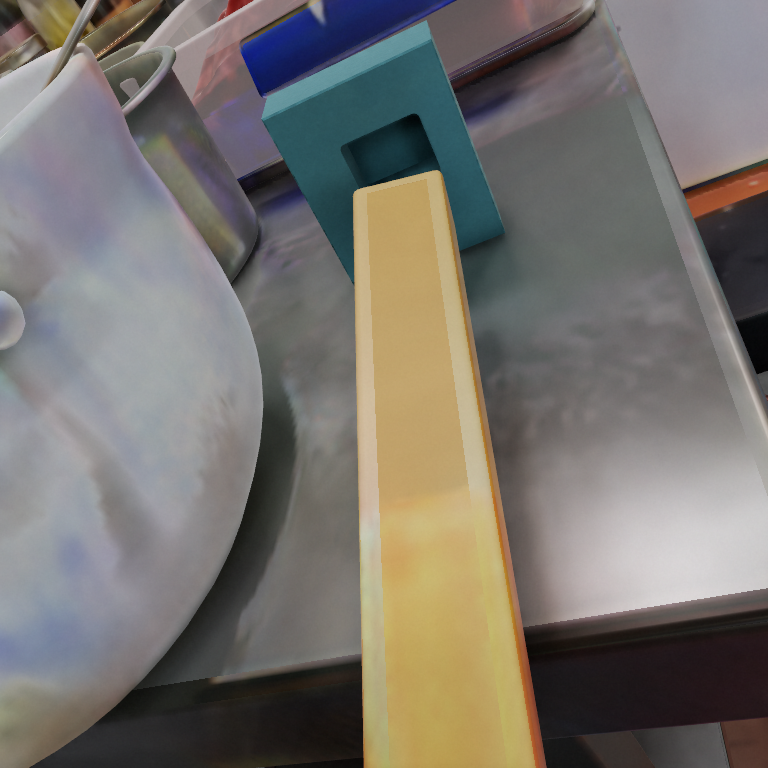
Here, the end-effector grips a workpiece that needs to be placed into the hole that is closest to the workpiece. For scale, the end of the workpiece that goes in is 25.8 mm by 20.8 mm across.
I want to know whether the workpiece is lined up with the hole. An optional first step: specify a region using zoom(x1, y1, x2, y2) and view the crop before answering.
zoom(170, 40, 620, 490)
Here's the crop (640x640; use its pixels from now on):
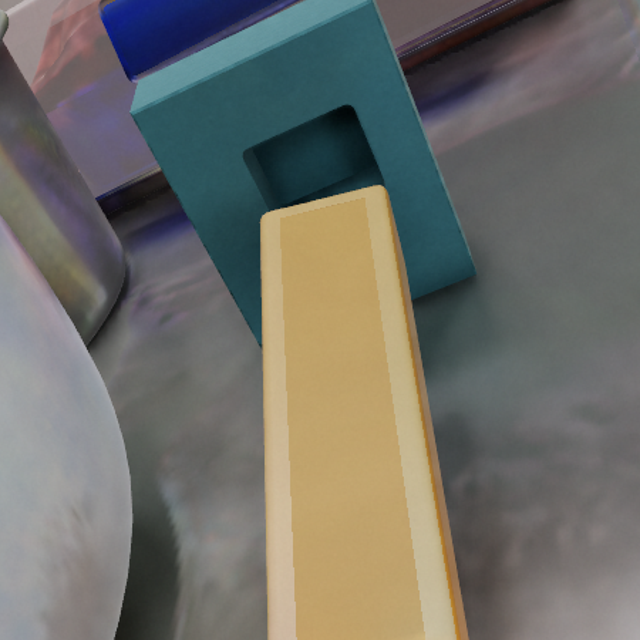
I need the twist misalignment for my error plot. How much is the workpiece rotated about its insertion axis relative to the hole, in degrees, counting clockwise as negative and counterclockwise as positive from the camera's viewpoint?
-9°
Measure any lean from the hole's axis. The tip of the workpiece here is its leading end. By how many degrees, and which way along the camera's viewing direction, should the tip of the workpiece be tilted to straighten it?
9° away from the camera
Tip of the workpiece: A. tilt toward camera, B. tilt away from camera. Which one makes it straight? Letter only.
B
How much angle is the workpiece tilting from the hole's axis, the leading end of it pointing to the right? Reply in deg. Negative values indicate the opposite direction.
0
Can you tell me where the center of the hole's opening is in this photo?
[314, 170]
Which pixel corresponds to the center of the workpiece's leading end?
[333, 237]
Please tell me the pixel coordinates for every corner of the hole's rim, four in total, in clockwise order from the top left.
[239, 151], [351, 101], [387, 189], [281, 234]
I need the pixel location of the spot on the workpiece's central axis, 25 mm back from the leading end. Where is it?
[340, 316]
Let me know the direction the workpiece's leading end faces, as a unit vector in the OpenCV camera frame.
[-0.04, -0.75, 0.66]
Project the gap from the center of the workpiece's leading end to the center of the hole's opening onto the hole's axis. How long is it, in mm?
33.7 mm
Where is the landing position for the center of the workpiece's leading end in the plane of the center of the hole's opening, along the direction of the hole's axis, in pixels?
[326, 169]
